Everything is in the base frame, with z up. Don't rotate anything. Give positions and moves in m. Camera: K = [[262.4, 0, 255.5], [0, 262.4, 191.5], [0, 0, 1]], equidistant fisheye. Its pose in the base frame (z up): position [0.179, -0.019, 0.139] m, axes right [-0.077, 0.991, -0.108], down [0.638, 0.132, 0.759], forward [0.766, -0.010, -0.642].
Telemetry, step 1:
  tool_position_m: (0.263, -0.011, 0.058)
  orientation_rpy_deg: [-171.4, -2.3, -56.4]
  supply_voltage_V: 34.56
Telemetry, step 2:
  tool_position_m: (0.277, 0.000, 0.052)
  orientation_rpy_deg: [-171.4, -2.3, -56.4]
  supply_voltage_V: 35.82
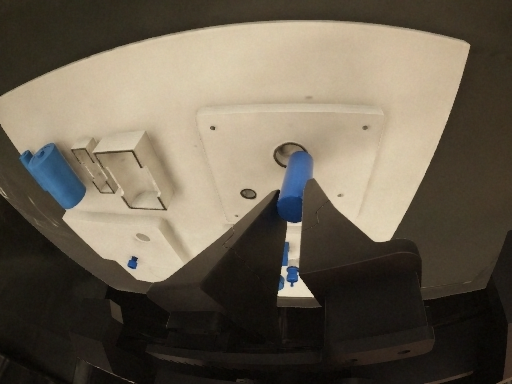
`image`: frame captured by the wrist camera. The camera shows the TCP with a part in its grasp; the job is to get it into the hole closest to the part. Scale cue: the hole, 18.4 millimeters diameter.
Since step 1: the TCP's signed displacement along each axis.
(0.014, 0.011, -0.006)
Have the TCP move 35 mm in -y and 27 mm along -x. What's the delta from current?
(-0.027, -0.035, 0.000)
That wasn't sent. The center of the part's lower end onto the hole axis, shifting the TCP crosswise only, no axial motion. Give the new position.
(0.278, -0.006, 0.052)
